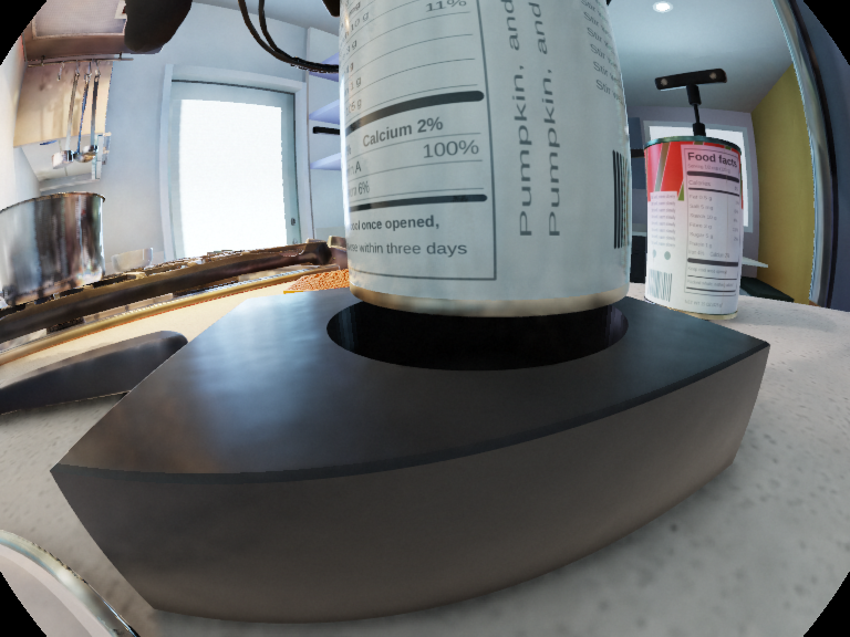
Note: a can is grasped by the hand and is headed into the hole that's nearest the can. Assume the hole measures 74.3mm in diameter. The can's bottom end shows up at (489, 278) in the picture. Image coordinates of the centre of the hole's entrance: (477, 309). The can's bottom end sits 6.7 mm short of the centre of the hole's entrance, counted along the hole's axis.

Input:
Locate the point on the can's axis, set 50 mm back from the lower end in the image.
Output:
(481, 95)
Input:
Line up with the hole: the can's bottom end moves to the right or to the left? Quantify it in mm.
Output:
Left, 3.3 mm
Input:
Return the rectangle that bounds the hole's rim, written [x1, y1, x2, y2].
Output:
[326, 284, 628, 370]
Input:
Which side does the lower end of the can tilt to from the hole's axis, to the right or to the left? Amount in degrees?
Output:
Left, 1 deg
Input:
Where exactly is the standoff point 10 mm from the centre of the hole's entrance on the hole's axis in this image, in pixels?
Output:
(476, 270)
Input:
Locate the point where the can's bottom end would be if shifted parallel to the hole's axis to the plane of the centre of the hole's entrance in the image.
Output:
(489, 302)
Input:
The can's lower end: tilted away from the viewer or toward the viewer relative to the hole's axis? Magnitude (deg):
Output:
Away, 1 deg
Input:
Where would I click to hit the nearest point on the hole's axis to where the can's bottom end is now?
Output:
(476, 283)
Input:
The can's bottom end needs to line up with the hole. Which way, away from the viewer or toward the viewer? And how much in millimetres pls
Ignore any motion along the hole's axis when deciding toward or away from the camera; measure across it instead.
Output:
Toward, 7.7 mm
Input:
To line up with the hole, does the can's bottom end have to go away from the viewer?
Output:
No
